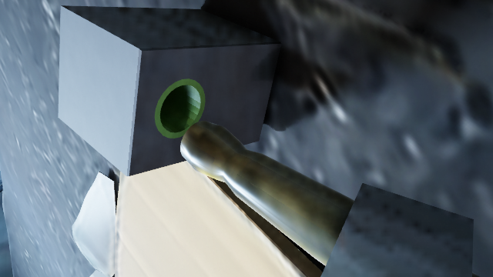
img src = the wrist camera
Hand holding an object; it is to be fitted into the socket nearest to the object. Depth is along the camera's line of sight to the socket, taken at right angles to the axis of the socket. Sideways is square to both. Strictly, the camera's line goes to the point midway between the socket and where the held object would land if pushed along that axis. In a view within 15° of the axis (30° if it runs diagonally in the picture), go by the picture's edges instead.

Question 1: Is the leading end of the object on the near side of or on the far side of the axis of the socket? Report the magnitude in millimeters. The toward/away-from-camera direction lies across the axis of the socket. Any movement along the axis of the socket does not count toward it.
3 mm to the near side

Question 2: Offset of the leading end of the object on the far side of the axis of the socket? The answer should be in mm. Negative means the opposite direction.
-3

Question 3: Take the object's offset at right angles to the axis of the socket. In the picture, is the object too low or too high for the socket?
It's too low in the picture.

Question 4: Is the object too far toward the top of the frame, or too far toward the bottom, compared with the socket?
Too far toward the bottom

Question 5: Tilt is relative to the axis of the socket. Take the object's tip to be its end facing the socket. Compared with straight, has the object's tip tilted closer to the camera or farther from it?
Closer to the camera.

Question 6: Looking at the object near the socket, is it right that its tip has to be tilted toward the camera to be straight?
No

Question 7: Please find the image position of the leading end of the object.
(190,136)

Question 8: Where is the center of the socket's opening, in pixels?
(181,109)

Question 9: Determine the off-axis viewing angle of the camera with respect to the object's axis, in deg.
53

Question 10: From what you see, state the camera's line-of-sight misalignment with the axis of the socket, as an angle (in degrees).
46

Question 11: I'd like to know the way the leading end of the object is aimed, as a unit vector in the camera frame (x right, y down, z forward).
[-0.73, -0.44, 0.52]

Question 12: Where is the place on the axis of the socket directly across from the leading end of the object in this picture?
(208,126)

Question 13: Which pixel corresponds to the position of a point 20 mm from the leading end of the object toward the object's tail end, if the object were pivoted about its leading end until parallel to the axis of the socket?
(255,179)
